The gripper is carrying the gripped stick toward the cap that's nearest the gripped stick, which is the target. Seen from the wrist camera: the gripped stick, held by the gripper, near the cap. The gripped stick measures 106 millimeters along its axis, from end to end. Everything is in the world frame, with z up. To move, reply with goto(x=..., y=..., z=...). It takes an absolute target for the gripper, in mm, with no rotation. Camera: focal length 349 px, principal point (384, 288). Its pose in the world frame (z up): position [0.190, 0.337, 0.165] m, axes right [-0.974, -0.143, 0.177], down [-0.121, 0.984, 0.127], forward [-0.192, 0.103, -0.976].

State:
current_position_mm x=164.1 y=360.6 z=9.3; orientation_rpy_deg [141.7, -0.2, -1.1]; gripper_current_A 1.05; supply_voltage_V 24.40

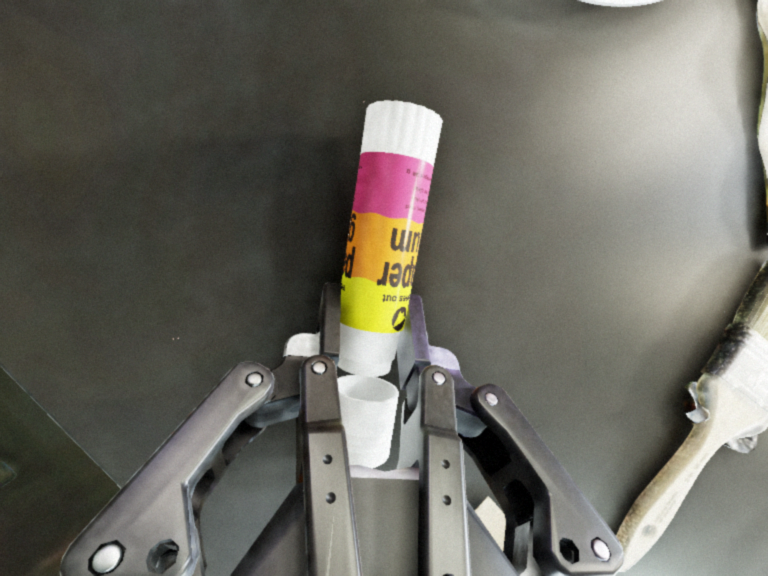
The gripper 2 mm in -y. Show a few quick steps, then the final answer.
Now at x=164.1 y=360.6 z=9.3
Move by x=0.0 y=-2.0 z=0.0
x: 164.1 + 0.0 = 164.1
y: 360.6 - 2.0 = 358.6
z: 9.3 + 0.0 = 9.3
Answer: goto(x=164.1, y=358.6, z=9.3)

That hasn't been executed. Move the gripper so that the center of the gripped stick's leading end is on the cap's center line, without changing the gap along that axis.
goto(x=161.6, y=360.6, z=9.5)
